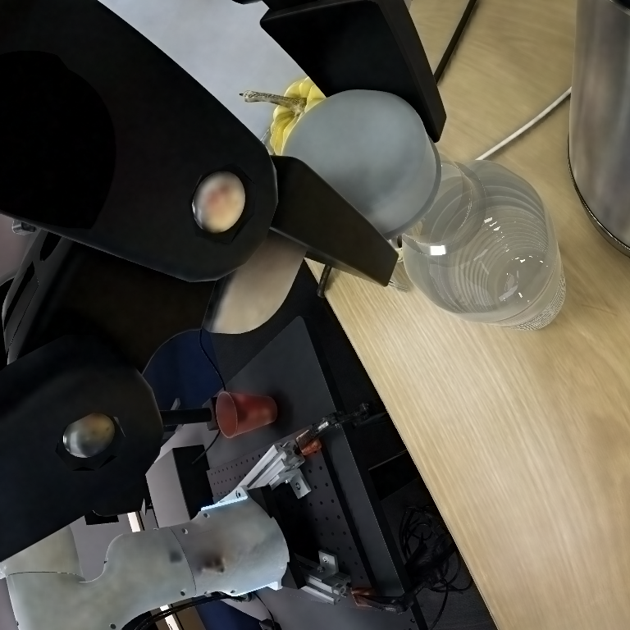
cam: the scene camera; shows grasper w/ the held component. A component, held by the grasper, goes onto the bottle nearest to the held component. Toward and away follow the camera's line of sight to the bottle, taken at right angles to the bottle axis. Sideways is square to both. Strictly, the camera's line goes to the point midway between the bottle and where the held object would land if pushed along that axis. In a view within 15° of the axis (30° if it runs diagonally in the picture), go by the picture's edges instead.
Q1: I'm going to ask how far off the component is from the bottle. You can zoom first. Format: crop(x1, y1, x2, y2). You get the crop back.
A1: crop(230, 60, 570, 400)
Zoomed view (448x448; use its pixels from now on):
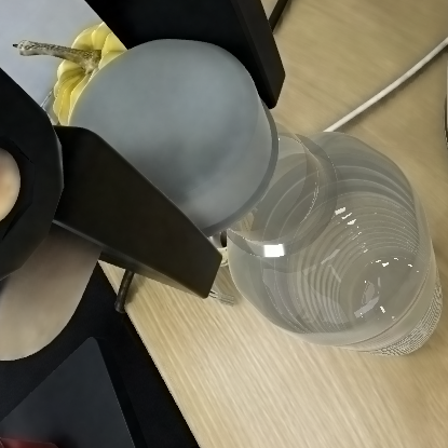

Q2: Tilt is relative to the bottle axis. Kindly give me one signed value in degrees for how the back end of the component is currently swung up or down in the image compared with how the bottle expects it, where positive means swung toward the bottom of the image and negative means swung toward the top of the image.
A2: -13°

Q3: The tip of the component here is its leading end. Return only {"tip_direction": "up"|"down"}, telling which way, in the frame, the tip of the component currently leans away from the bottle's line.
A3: {"tip_direction": "down"}

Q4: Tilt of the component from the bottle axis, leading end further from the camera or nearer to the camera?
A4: Further

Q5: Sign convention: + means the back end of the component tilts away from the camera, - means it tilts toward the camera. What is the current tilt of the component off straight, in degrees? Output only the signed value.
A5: -14

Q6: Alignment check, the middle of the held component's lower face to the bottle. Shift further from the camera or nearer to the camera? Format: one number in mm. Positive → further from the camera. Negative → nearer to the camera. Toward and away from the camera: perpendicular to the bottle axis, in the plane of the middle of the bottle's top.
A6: +6
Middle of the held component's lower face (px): x=182, y=151
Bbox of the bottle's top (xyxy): [218, 135, 319, 241]
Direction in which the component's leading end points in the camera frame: [0.47, 0.06, 0.88]
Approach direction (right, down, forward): [0.73, 0.07, 0.68]

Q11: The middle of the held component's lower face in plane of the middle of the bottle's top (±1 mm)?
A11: No
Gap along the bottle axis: 32 mm
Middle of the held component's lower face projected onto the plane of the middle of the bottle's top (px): x=275, y=214
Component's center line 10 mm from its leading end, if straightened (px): x=137, y=124
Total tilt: 19 deg
